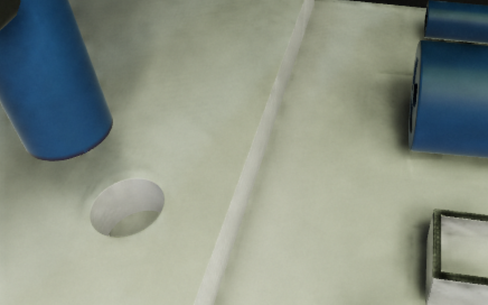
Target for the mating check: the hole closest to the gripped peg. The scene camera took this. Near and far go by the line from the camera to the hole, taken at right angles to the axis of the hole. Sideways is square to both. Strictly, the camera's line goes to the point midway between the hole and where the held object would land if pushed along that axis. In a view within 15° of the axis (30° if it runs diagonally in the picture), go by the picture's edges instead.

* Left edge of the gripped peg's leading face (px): [25, 148]
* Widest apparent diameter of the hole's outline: 77 px
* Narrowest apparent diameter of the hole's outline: 53 px
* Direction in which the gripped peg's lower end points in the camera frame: [-0.02, 0.77, 0.64]
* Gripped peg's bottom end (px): [70, 132]
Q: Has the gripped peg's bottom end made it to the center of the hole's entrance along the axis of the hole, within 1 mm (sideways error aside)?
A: No
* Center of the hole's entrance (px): [127, 205]
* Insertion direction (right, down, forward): [-0.04, 0.75, 0.66]
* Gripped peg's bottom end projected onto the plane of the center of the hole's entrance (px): [114, 230]
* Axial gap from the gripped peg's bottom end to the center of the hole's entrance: 33 mm
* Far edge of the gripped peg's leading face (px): [61, 108]
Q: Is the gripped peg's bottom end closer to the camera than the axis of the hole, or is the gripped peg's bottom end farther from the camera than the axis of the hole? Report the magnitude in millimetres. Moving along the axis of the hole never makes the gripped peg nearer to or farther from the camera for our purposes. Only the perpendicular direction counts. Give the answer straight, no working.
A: 5 mm closer
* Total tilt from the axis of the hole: 2°
